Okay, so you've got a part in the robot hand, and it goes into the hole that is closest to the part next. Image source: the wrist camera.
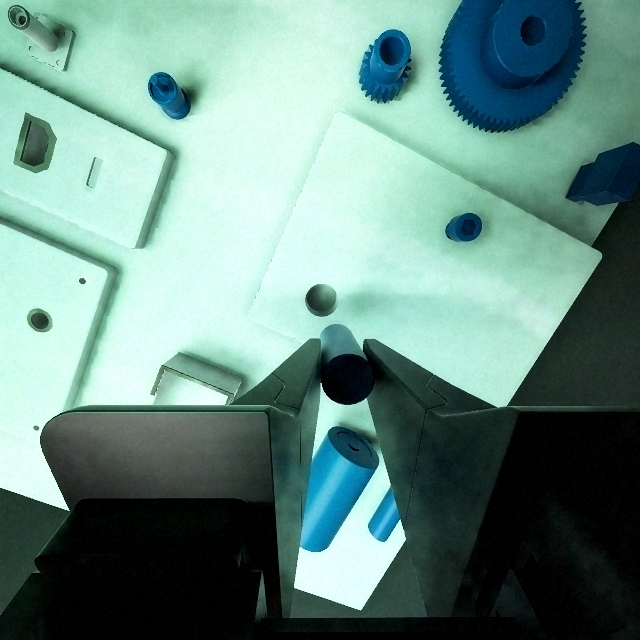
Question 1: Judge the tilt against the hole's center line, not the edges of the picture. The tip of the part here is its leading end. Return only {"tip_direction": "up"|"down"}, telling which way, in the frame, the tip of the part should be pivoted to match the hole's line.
{"tip_direction": "up"}
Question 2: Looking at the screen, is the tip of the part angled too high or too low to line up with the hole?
Too low
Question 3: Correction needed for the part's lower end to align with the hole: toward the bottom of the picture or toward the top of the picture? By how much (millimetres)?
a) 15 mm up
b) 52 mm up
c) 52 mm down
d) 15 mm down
a
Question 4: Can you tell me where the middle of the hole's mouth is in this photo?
(322, 300)
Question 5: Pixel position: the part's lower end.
(336, 341)
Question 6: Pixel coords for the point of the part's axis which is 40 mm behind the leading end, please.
(345, 370)
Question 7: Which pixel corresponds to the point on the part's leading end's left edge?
(318, 341)
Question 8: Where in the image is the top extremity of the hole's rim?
(322, 283)
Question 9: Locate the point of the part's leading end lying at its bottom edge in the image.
(336, 358)
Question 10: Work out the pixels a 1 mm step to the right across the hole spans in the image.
2.0
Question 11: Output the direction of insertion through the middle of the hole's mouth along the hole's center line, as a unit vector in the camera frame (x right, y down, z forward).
[-0.03, -0.21, 0.98]
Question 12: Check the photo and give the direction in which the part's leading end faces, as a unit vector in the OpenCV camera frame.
[-0.02, -0.17, 0.99]
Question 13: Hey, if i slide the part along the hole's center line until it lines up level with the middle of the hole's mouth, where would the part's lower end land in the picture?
(333, 329)
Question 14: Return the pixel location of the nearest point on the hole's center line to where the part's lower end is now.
(323, 308)
